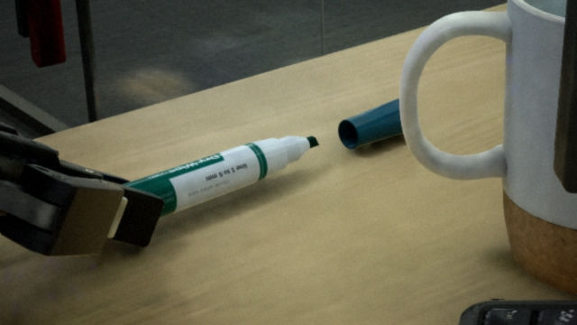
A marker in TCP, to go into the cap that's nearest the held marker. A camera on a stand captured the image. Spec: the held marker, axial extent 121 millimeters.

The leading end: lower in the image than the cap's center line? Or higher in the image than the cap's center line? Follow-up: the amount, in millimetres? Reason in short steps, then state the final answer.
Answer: Leading end at [317, 141], cap at [348, 134]
Gap along the axis ≈ 19.3 mm
Pushed straight in, it lands at [348, 130]
Its miss has a component of 3.6 px toward the top of the picture
Scale that way ≈ 2.13 px/mm
Offset = 3.6 / 2.13 = 1.7 mm
So: higher, 1.7 mm

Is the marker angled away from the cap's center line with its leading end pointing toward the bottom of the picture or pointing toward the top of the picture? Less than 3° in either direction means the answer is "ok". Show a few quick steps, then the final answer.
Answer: Leading end at [317, 141]
50 mm back along its center line: [233, 171]
If it were straight, that would be at [233, 171]
The difference has a component of 0.3 px toward the top of the picture
At about 2.26 px/mm, that's 0.3 / 2.26 = 0.1 mm
Its tail end leans asin(0.1 / 50) = 0° that way
So: ok

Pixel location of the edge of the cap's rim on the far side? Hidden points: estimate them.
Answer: [340, 137]

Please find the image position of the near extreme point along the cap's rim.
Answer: [356, 131]

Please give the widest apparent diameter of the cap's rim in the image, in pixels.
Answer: 28 px

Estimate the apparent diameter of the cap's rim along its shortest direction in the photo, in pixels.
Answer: 17 px

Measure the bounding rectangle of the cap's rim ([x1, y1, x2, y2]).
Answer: [339, 121, 357, 147]

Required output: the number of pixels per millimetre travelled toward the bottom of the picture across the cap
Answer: 2.1

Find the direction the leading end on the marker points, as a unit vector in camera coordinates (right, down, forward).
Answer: [0.76, -0.27, 0.60]

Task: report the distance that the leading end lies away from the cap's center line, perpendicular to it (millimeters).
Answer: 1.9 mm
